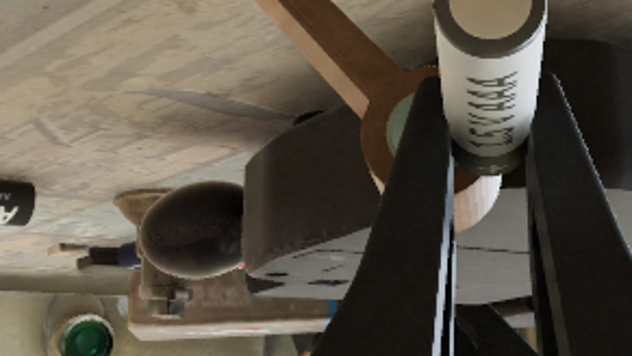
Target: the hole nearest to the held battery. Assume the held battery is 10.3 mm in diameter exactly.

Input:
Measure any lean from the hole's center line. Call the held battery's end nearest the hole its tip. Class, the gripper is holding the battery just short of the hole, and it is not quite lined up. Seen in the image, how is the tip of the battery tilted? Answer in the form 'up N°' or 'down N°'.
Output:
down 2.7°
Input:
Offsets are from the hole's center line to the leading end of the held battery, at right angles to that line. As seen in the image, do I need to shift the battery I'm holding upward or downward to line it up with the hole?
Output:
upward
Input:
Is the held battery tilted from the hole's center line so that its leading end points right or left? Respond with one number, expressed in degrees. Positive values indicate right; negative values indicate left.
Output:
-0.7
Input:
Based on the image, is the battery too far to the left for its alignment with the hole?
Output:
No
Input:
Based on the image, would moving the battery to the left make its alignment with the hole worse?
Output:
No
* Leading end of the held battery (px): [489, 141]
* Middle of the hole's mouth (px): [430, 131]
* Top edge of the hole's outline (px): [432, 94]
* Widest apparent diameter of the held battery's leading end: 81 px
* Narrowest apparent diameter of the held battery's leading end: 77 px
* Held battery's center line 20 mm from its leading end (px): [489, 88]
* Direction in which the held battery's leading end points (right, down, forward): [-0.09, 0.37, 0.93]
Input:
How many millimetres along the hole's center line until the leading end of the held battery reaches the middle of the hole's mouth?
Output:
Can't tell exactly when looking along the axis: about 30 to 50 mm. A look from the side would settle it.
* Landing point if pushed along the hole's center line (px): [491, 195]
